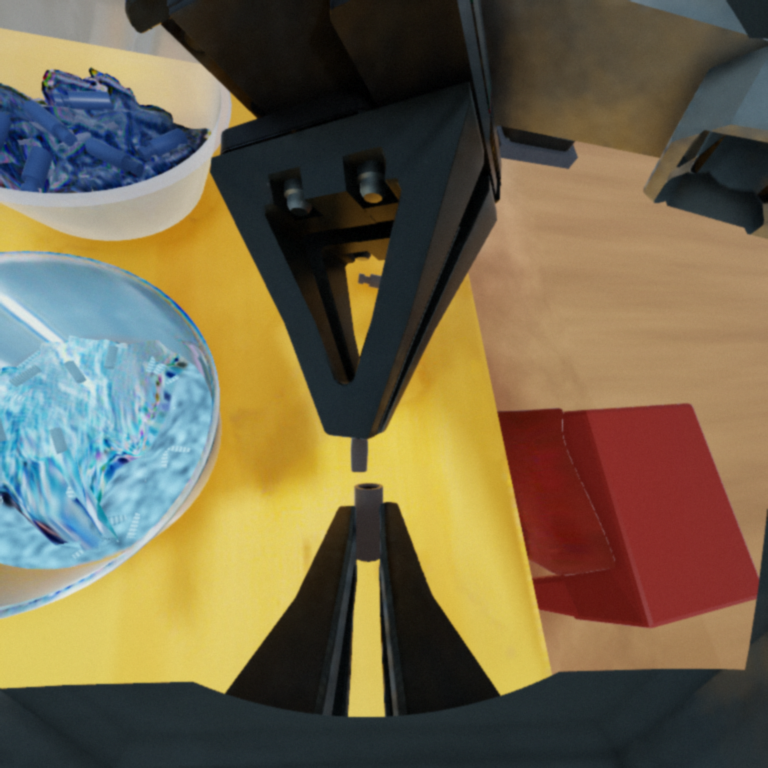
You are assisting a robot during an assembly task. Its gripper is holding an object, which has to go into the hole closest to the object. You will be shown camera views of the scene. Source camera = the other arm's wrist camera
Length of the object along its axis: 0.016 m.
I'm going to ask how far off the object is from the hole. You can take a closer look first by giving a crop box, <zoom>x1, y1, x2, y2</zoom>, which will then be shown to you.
<zoom>310, 420, 410, 520</zoom>
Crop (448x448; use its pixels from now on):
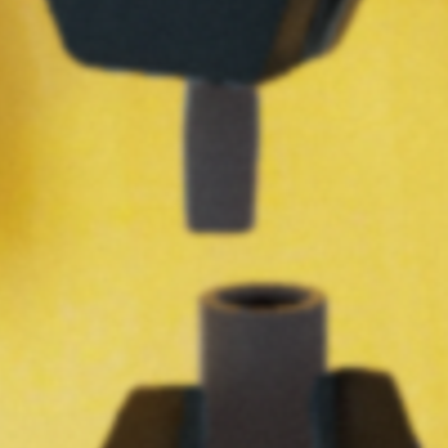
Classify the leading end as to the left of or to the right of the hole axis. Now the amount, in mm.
left, 3 mm
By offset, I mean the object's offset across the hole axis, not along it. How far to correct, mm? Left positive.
-3 mm
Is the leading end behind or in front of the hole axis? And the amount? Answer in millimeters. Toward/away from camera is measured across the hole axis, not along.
in front, 1 mm
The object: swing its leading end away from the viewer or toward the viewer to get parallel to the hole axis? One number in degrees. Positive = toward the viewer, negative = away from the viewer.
-0.1
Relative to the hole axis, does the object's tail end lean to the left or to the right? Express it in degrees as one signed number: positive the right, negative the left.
-0.7
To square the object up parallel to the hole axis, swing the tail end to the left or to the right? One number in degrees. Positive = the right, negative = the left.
0.7
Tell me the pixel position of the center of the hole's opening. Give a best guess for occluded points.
(262, 297)
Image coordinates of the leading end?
(220, 228)
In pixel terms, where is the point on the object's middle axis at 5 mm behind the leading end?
(220, 151)
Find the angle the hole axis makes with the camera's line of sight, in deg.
78.0 deg
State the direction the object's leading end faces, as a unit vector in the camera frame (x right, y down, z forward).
[-0.01, 1.00, -0.07]
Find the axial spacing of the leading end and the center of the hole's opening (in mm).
5 mm
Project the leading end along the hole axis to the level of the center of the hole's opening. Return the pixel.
(218, 300)
